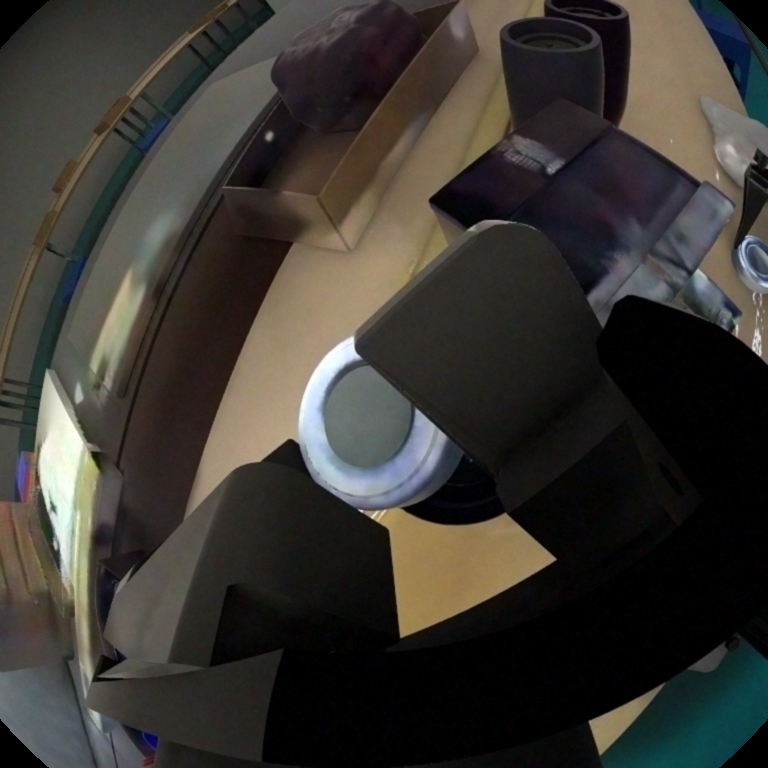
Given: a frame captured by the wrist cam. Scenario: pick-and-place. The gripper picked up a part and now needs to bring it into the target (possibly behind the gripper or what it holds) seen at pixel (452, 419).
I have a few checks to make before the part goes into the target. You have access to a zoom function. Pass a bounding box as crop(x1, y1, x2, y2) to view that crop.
crop(210, 240, 620, 650)
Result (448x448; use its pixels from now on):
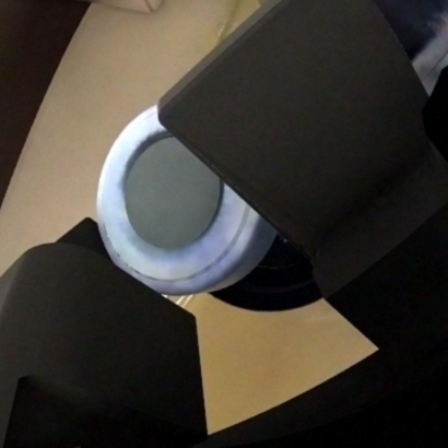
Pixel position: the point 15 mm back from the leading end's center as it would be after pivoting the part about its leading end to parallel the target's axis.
[174, 193]
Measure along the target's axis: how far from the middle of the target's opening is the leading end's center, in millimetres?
Unclear when looking along the axis: roughly 0 to 9 mm. A side view would settle it.
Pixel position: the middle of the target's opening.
[265, 196]
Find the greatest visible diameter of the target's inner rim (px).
192 px
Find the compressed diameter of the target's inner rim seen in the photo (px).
185 px
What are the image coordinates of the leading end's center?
[193, 198]
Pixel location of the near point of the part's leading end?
[278, 229]
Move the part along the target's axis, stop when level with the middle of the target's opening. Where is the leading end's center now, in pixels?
[199, 200]
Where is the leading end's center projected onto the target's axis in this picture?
[261, 194]
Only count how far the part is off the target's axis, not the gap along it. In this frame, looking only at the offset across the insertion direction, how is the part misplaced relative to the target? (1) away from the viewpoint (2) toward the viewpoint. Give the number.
1
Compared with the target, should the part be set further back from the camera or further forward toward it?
Further forward
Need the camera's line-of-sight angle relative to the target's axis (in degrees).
11.9°
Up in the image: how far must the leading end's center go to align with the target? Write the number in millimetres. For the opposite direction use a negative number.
8
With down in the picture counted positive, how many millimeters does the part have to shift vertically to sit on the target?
-8 mm
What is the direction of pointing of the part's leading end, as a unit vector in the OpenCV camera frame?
[0.51, 0.23, 0.83]
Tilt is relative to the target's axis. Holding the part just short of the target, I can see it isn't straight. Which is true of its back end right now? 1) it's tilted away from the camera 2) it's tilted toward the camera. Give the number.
1
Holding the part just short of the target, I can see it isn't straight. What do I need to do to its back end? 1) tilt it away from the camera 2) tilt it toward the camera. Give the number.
2
